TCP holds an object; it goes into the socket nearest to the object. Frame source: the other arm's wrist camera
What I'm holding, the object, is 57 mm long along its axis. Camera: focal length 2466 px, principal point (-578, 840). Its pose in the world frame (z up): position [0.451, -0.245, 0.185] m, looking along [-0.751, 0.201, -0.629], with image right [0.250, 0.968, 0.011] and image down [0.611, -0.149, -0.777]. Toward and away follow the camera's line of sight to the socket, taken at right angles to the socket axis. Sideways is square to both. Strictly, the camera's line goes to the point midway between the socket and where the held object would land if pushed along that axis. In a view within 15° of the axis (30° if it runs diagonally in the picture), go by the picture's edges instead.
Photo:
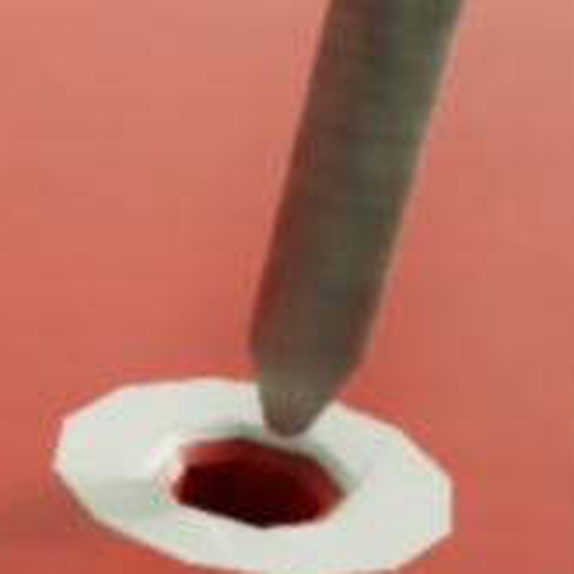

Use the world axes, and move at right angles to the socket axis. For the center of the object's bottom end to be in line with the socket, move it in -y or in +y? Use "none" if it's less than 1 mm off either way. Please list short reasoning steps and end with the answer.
Move right ≈ -1.1 mm, along [0.59, 0.81, 0.00]
Move away from the camera ≈ -1.3 mm, along [-0.81, 0.59, 0.00]
y: -1.1 × 0.81 + -1.3 × 0.59 = -1.7 mm
Answer: -y
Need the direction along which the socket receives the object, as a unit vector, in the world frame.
[0.00, 0.00, -1.00]
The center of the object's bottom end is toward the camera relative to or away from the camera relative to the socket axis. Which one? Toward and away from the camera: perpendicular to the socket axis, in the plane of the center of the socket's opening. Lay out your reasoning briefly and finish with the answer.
Leading end at (284, 431), socket at (251, 473)
Gap along the axis ≈ 2.1 mm
Pushed straight in, it lands at (275, 466)
Its miss has a component of 11.7 px away from the camera
Scale that way ≈ 9.27 px/mm
Offset = 11.7 / 9.27 = 1.3 mm
Answer: away
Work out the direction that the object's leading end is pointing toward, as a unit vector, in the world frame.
[0.02, -0.01, -1.00]
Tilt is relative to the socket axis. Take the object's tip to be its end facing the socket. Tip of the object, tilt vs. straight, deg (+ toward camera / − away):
2°
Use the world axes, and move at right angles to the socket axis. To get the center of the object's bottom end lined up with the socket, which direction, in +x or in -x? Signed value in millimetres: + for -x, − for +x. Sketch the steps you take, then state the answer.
Move right ≈ -1.1 mm, along [0.59, 0.81, 0.00]
Move away from the camera ≈ -1.3 mm, along [-0.81, 0.59, 0.00]
x: -1.1 × 0.59 + -1.3 × -0.81 = 0.4 mm
Answer: -0.4
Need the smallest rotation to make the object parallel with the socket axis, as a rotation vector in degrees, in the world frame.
[1, 1, 0]
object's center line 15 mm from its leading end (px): (356, 155)
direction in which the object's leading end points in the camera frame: [-0.02, 0.79, 0.61]
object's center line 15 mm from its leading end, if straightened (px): (356, 158)
